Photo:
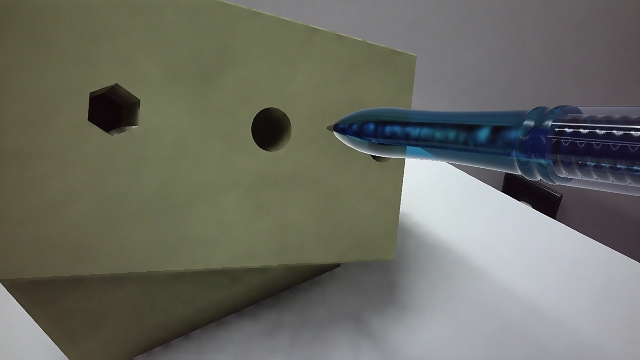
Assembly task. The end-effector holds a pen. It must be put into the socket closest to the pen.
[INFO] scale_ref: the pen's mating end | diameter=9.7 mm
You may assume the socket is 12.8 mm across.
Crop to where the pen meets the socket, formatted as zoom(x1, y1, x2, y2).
zoom(220, 0, 480, 260)
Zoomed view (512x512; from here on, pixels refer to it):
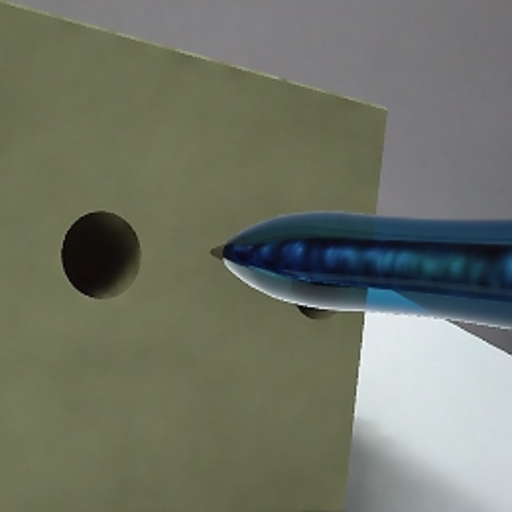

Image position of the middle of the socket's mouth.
(102, 255)

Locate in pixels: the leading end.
(210, 251)

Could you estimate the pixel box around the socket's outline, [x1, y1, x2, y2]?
[61, 211, 141, 299]

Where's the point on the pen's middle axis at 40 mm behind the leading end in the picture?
(484, 272)

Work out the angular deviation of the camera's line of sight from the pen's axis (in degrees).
34°

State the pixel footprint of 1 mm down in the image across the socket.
6.9

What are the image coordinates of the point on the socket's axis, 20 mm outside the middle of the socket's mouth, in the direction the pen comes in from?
(169, 255)

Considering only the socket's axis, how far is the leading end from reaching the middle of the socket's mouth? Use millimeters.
27.3 mm

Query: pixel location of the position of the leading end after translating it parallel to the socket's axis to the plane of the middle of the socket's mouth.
(111, 252)

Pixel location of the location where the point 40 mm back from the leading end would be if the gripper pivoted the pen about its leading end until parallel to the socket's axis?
(475, 250)

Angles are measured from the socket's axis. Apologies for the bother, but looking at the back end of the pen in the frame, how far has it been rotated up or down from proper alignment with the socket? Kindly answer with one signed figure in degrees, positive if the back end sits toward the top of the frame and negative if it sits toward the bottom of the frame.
-3°

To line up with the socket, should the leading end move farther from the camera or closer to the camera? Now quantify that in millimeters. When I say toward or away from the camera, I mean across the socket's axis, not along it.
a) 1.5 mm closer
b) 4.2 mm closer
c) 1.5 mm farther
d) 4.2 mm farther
a

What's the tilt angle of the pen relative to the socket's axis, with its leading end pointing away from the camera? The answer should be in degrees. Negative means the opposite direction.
-2

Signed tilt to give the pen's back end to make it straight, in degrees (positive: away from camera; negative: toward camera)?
-2°
